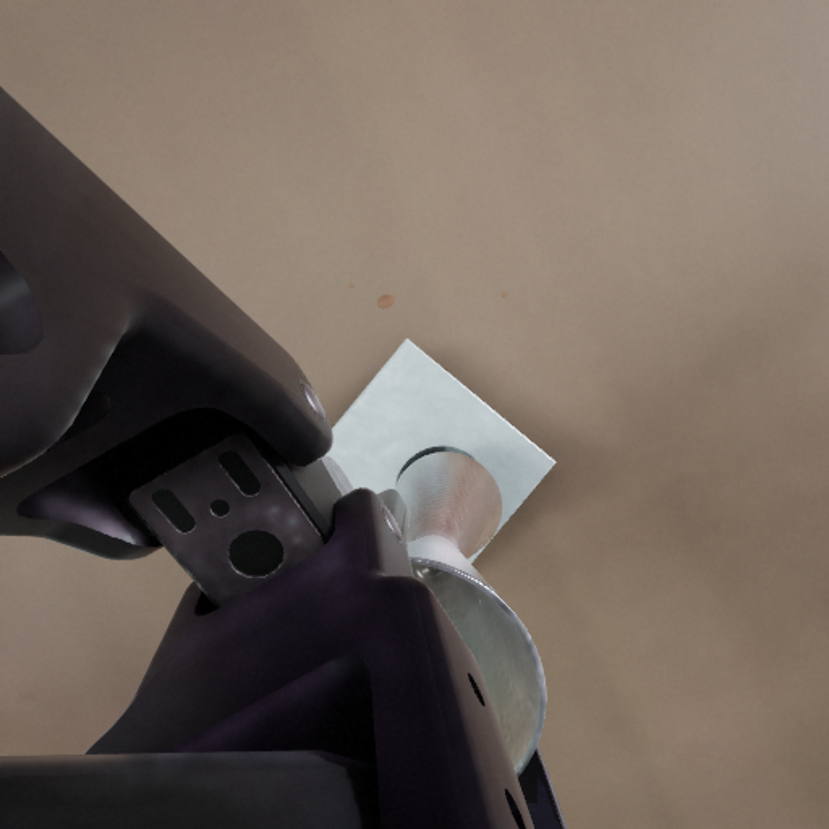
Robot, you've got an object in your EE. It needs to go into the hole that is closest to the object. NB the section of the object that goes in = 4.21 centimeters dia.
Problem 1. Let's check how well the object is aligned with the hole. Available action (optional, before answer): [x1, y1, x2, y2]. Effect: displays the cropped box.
[320, 390, 550, 620]
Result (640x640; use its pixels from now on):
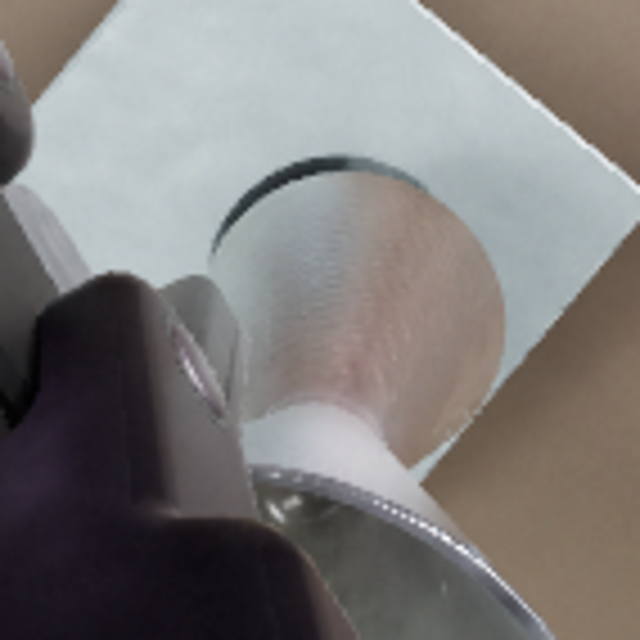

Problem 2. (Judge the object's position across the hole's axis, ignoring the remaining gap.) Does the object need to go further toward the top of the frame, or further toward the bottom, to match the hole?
Further toward the bottom

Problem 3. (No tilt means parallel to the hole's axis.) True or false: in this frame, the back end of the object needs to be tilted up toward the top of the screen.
True

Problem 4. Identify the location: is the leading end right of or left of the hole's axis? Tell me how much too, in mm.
0 mm

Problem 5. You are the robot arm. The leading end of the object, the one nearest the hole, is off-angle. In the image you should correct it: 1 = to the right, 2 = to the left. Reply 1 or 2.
2

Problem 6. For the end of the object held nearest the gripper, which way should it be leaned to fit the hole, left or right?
right
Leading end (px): [351, 321]
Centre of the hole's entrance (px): [339, 289]
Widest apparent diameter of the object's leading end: 307 px
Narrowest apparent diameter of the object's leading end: 294 px
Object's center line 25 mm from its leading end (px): [338, 377]
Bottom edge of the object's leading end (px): [351, 469]
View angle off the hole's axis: 11 degrees
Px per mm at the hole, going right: 6.2
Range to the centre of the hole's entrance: 24.4 cm
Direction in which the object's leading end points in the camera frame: [0.12, -0.10, 0.99]
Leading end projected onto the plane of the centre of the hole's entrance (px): [338, 278]
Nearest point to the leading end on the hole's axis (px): [352, 334]
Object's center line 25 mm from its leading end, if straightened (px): [363, 362]
